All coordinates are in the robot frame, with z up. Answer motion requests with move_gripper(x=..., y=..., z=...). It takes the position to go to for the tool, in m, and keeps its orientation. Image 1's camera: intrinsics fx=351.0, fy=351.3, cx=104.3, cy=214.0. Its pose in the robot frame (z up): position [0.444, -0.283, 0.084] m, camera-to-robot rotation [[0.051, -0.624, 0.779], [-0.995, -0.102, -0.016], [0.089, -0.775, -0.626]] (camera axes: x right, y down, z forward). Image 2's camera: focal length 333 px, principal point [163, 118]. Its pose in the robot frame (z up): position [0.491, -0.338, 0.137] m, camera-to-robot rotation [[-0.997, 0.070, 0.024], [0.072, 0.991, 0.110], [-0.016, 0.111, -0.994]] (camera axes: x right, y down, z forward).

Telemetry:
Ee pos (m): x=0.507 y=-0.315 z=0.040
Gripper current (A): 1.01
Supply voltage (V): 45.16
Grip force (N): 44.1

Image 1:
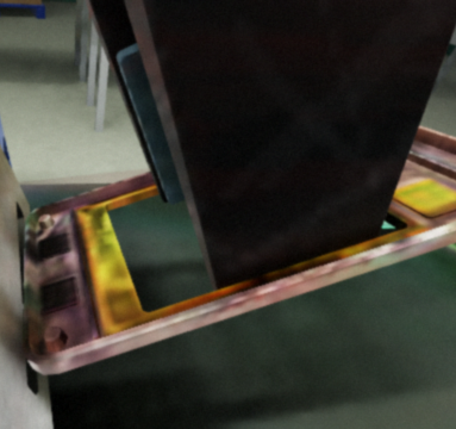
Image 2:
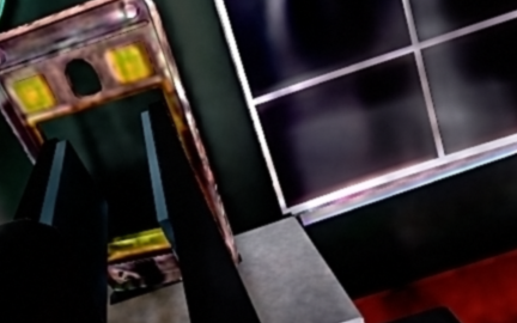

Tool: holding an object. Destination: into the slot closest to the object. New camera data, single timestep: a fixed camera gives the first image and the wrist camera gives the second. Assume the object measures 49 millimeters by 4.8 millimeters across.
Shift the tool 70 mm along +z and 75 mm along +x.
move_gripper(x=0.582, y=-0.315, z=0.110)
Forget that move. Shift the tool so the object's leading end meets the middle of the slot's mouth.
move_gripper(x=0.507, y=-0.314, z=0.040)
